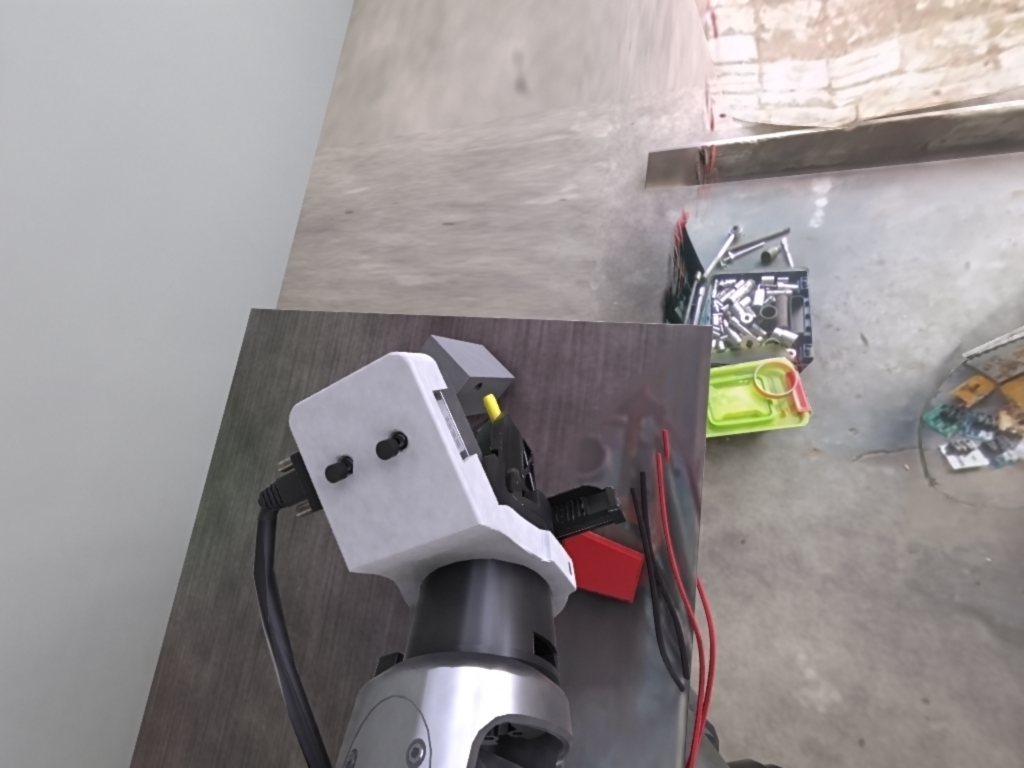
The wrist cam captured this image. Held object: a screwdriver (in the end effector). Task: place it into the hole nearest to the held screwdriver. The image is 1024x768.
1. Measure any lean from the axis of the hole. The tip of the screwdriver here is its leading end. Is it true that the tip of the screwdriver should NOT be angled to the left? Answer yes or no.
no
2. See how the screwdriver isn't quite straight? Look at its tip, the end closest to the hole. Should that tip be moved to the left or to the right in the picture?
Left
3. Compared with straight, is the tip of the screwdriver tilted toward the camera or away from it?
The tip is tilted 10° toward the camera.
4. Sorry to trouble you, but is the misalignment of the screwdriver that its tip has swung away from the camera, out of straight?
No
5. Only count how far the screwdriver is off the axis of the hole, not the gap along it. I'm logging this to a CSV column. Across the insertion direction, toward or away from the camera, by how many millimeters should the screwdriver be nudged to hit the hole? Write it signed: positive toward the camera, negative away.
-11.6
